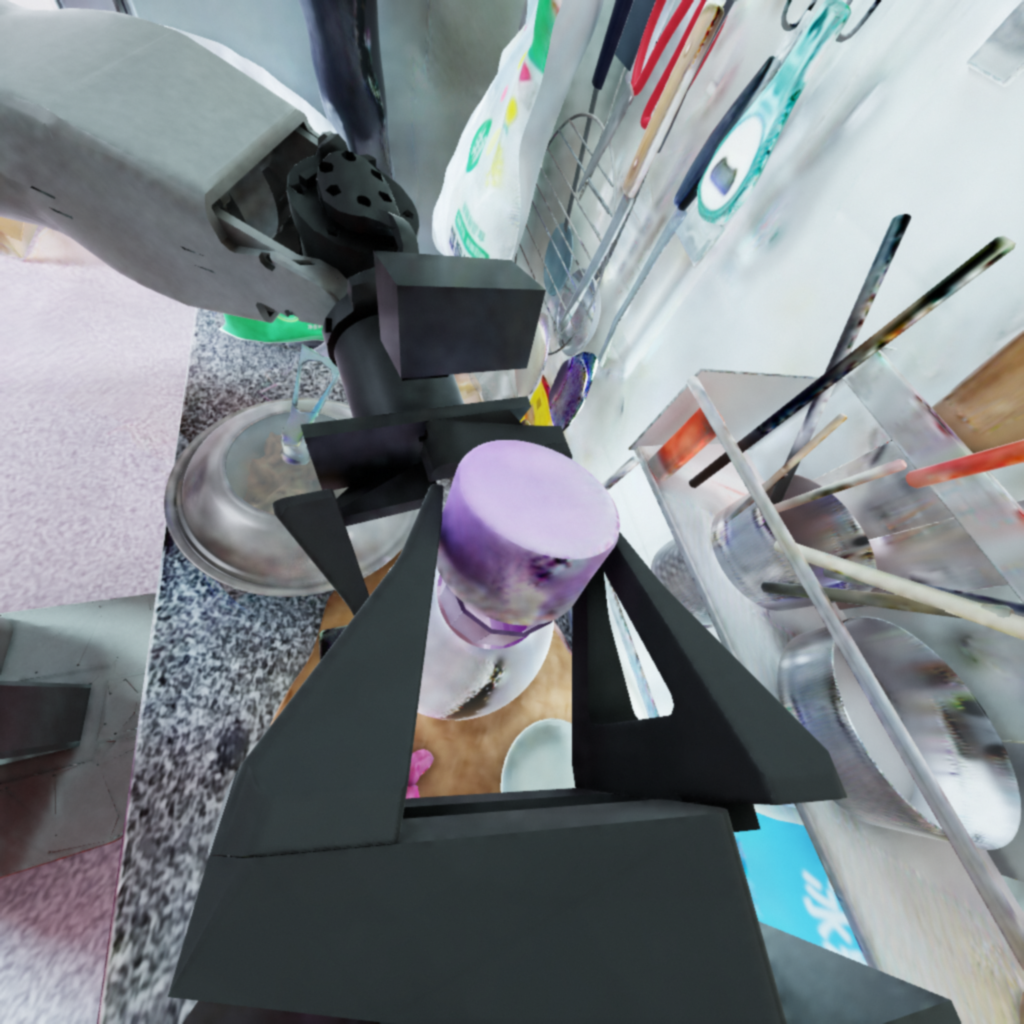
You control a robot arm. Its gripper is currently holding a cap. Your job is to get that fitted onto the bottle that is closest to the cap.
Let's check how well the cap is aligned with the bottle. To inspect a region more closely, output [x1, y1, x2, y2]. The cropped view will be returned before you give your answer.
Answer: [290, 450, 580, 740]
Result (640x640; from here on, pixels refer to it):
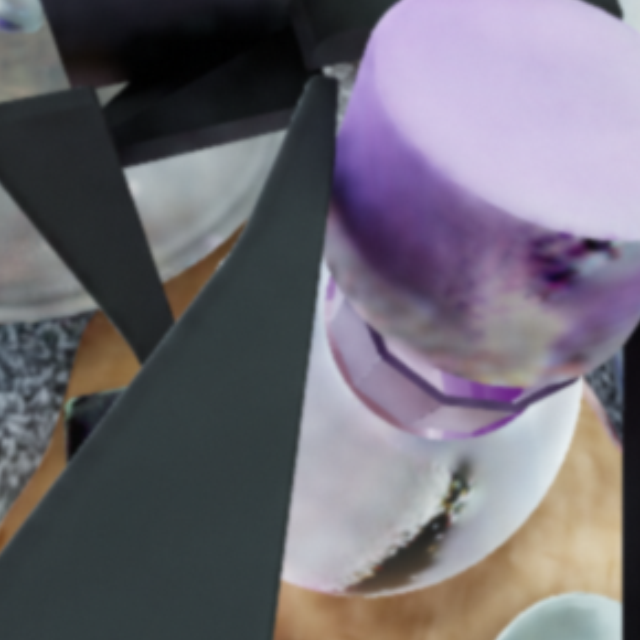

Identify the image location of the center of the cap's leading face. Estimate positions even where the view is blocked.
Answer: [486, 230]

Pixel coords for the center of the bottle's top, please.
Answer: [488, 270]

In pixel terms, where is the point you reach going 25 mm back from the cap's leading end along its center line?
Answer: [550, 104]

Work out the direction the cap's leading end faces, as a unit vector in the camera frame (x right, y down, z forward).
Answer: [-0.32, 0.69, 0.65]

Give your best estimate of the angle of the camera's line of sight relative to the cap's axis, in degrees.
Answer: 43 deg

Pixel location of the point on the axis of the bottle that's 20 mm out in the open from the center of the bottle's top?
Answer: [531, 226]

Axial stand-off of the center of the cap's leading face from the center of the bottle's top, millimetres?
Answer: 11.4 mm

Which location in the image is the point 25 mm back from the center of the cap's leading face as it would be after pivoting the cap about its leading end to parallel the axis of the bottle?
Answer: [548, 157]

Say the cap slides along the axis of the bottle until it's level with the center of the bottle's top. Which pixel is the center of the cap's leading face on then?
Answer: [465, 255]

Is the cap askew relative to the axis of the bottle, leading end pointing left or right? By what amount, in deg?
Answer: Left, 3 deg

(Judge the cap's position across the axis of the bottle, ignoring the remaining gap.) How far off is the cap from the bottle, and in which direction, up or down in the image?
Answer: 2.1 mm up

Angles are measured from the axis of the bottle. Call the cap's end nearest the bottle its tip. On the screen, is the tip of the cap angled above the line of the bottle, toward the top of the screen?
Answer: No
